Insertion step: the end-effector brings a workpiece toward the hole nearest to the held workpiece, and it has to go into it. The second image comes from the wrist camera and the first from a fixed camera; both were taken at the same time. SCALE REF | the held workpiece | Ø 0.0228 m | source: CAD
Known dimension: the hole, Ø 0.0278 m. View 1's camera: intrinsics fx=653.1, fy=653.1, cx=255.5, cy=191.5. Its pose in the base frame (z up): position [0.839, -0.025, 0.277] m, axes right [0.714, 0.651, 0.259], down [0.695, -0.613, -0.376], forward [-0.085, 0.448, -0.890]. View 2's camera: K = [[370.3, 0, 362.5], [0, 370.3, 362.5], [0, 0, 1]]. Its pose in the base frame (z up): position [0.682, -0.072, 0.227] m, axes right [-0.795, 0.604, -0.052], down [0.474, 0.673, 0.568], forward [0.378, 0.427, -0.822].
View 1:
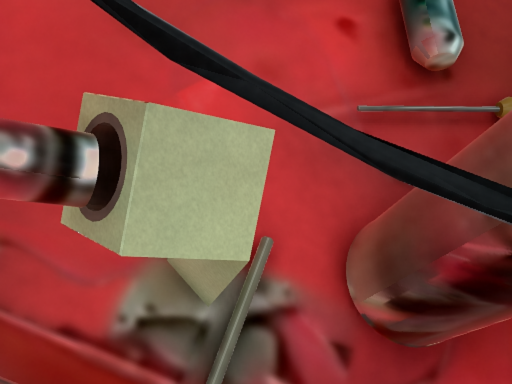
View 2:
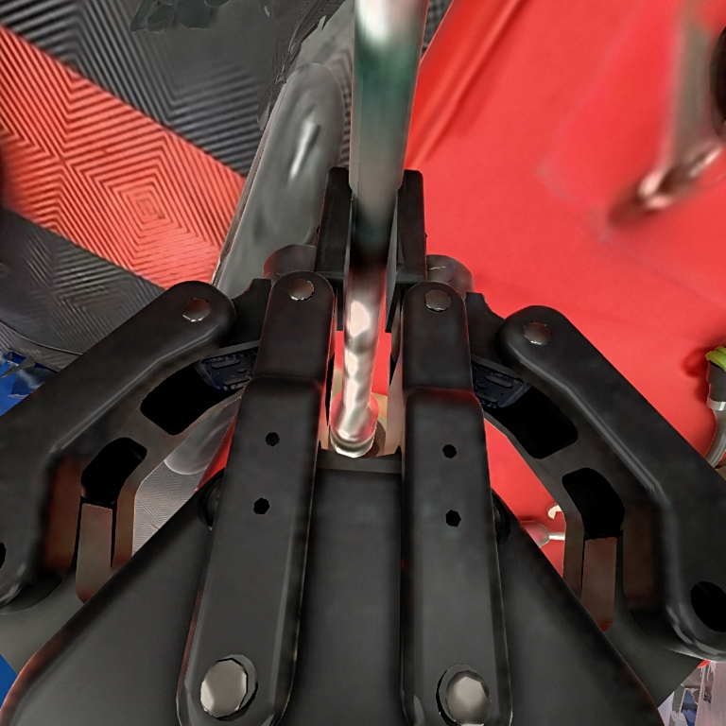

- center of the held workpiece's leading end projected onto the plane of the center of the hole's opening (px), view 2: (352,439)
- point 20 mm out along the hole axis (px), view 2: (353,427)
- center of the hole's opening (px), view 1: (98,166)
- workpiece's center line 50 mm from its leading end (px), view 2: (357,383)
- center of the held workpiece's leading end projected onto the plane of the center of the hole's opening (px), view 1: (98,172)
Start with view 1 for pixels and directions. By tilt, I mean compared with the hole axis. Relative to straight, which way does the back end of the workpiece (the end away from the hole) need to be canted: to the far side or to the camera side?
Camera side
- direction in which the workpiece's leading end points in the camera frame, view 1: [0.84, 0.12, 0.53]
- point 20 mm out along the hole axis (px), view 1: (36,158)
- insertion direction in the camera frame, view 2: [0.02, 0.50, 0.86]
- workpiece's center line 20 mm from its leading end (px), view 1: (18,160)
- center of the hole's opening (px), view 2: (355,440)
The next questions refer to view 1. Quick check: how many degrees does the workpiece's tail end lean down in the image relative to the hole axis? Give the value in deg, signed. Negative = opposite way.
-1
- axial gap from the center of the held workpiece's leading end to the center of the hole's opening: 4.2 mm
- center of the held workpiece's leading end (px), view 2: (352,437)
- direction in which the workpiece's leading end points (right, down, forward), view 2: [-0.06, 0.61, 0.79]
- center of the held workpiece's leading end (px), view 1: (86,170)
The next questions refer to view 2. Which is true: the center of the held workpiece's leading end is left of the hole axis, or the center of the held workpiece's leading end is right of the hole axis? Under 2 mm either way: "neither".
neither
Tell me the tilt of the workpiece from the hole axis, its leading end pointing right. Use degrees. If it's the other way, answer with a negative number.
-6
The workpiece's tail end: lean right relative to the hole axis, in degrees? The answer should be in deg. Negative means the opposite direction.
6
